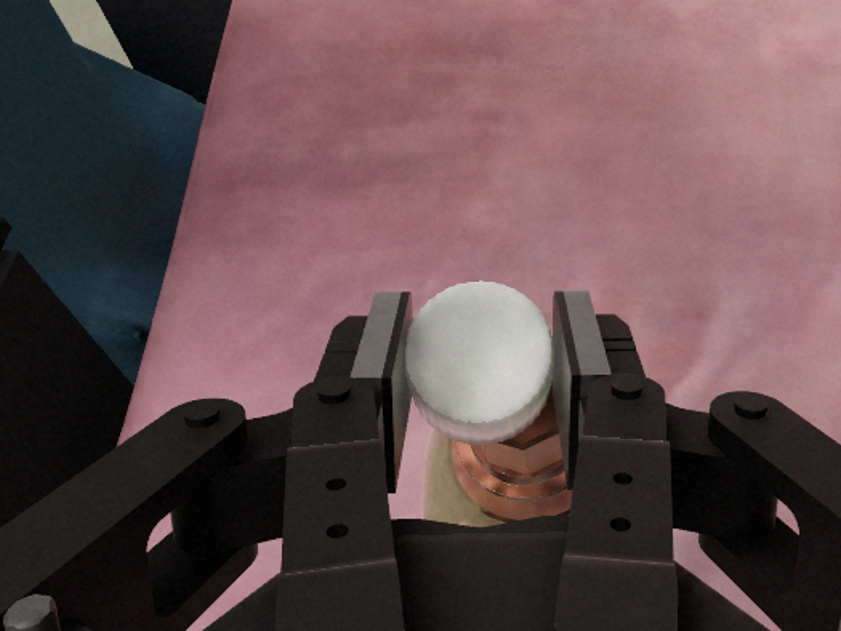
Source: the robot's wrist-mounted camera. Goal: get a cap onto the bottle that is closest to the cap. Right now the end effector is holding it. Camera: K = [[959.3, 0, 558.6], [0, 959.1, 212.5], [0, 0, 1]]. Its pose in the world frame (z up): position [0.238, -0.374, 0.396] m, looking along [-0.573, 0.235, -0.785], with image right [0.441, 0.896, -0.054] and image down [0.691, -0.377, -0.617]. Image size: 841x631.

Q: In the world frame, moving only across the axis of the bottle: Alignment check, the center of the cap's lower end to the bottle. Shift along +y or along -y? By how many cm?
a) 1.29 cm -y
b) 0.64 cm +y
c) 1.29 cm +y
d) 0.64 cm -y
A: b
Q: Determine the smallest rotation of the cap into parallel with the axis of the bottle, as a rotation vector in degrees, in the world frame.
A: [-1, -14, 0]
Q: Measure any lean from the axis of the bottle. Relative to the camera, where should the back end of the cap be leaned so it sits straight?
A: Away from the camera
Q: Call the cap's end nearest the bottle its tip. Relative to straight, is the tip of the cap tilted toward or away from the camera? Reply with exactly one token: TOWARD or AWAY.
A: AWAY
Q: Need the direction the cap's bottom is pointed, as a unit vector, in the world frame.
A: [-0.24, 0.01, -0.97]
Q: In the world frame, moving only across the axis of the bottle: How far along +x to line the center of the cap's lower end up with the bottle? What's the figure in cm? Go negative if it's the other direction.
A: 0.29
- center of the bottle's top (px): (520, 397)
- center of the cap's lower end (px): (481, 373)
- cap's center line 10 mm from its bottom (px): (479, 359)
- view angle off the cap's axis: 16°
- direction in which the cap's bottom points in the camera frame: [-0.05, 0.43, 0.90]
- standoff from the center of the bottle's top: 1.09 cm
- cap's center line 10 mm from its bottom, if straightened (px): (475, 348)
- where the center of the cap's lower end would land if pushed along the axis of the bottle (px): (487, 399)
